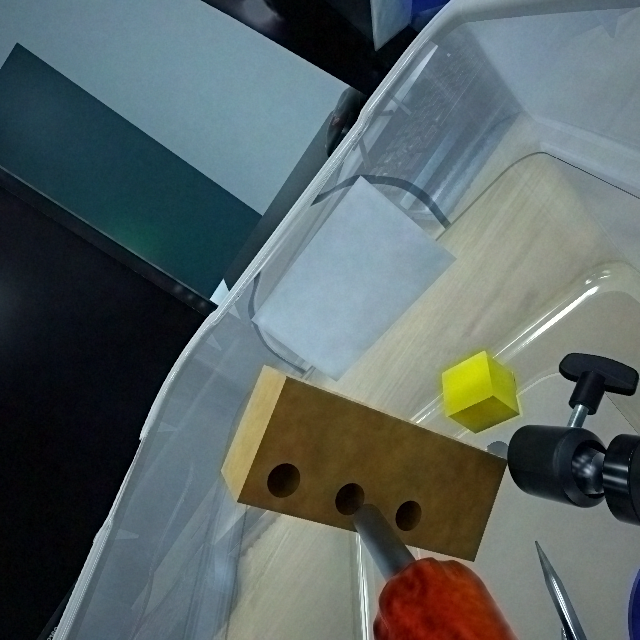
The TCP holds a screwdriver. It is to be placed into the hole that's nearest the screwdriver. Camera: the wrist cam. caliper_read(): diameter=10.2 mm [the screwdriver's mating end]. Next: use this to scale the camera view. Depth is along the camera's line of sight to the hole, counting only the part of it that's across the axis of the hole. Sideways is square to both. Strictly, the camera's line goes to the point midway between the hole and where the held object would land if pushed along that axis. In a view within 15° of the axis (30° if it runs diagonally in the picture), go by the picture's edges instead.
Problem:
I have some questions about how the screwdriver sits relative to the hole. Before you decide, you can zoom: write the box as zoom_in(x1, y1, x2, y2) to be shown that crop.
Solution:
zoom_in(280, 430, 450, 600)
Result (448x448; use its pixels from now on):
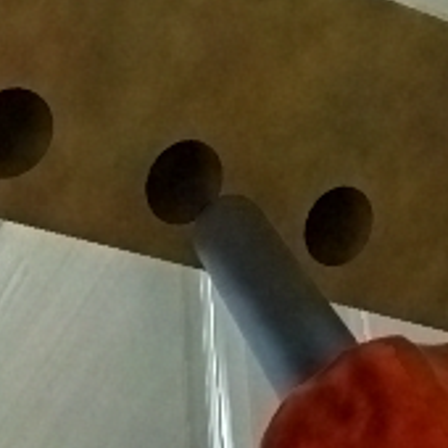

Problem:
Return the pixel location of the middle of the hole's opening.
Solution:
(184, 182)

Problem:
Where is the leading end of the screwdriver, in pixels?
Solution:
(227, 230)

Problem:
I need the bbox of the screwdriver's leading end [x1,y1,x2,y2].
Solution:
[190, 192, 264, 268]

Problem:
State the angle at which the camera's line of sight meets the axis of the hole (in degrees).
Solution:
35°

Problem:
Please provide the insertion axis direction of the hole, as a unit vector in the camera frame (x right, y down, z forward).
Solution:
[-0.37, -0.04, 0.93]

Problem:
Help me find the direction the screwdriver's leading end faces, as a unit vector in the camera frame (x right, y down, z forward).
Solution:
[-0.18, -0.01, 0.98]

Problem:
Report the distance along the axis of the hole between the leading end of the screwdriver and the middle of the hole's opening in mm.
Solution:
17 mm

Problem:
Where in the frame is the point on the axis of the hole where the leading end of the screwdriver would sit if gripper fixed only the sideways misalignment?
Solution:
(239, 234)

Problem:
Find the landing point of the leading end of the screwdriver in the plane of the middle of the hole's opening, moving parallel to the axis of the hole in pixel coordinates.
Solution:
(173, 178)

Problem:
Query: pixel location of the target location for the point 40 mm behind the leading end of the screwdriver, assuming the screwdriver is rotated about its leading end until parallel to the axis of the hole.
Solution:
(412, 407)

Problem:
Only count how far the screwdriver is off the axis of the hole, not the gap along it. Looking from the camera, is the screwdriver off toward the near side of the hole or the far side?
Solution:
Near side

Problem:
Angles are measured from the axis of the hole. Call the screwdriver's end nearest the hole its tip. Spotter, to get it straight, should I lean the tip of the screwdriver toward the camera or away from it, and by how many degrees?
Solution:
Toward the camera, 9°

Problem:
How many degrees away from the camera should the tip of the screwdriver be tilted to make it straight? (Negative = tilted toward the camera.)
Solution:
-9°
